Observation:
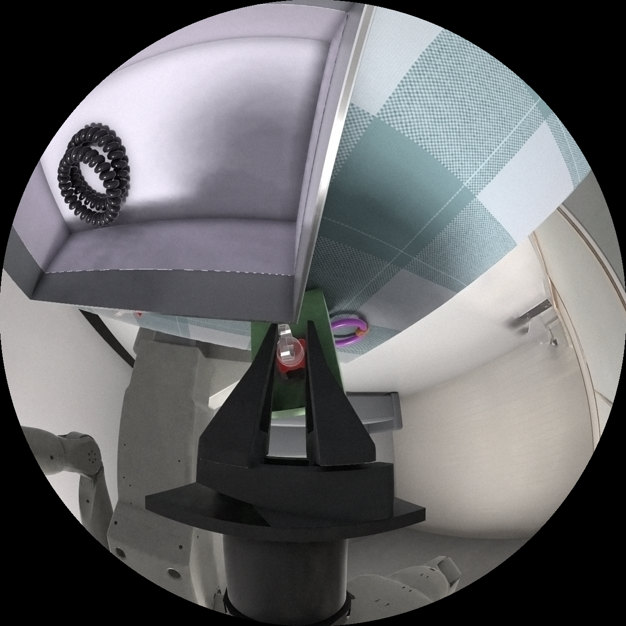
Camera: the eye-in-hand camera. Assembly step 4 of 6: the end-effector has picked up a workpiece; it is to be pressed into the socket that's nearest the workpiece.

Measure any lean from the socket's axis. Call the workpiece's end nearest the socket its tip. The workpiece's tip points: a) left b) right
a
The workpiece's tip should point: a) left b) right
b
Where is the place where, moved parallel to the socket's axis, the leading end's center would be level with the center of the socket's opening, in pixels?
(293, 357)
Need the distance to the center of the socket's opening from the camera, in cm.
14.2 cm
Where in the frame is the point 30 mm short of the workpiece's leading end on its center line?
(283, 336)
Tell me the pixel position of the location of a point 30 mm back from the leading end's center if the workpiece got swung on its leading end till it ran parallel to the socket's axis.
(274, 335)
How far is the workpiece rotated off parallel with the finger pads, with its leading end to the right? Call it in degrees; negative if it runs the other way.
8.7
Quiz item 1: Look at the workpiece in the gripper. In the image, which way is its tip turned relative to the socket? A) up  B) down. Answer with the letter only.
A
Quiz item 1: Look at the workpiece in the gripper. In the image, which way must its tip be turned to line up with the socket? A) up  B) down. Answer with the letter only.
B
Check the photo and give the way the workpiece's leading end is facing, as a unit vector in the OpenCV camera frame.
[0.06, 0.49, 0.87]
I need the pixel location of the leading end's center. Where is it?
(291, 355)
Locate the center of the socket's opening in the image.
(294, 357)
